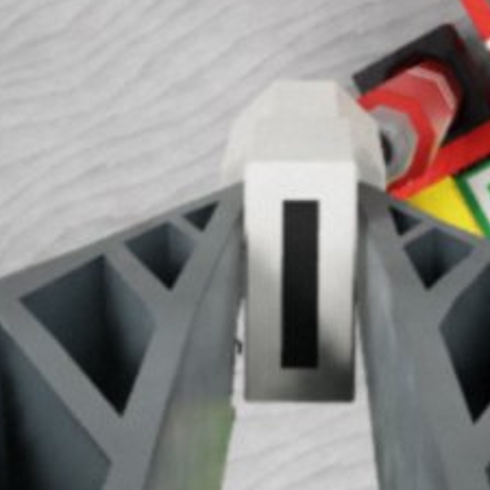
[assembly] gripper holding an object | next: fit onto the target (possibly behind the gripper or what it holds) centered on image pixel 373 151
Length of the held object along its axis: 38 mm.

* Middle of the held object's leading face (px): [304, 150]
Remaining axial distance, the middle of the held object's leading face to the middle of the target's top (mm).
Hard to tell when looking along the axis: probably 0 to 7 mm. A side view would help.
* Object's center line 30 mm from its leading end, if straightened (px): [249, 187]
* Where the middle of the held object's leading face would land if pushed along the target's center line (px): [307, 148]
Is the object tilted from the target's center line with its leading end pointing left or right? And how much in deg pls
Left, 9°
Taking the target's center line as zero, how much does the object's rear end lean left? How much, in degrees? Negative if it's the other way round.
-9
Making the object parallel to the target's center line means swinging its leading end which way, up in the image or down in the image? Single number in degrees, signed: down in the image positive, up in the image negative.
10
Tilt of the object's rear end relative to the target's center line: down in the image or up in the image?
Down
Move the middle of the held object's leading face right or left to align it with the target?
Right
